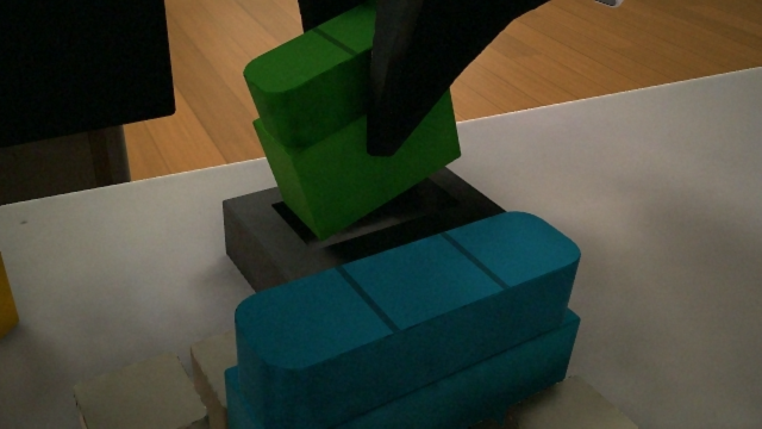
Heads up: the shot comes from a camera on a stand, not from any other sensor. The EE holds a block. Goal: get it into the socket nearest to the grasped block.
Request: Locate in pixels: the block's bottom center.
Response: [372, 179]
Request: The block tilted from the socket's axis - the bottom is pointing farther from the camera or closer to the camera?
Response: Farther
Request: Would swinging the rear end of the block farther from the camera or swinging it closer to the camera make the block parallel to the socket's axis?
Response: Farther
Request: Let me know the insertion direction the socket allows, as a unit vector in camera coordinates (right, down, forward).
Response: [-0.06, 0.84, 0.54]
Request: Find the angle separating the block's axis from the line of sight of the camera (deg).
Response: 51 deg
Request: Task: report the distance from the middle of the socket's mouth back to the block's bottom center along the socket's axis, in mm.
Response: 12 mm
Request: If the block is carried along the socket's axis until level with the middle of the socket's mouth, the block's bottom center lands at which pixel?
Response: [371, 207]
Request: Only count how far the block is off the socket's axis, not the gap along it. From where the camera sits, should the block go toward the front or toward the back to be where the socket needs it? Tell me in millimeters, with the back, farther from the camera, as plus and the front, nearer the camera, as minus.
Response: +2 mm
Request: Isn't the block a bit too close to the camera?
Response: Yes
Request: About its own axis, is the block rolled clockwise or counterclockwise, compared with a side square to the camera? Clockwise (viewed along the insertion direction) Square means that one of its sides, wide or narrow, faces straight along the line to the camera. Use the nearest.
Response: Counterclockwise
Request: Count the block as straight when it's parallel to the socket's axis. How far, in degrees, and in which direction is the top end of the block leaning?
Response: 15° to the left
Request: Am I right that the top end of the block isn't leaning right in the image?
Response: Yes
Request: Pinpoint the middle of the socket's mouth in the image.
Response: [367, 204]
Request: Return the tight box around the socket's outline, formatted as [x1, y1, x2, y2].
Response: [270, 166, 462, 250]
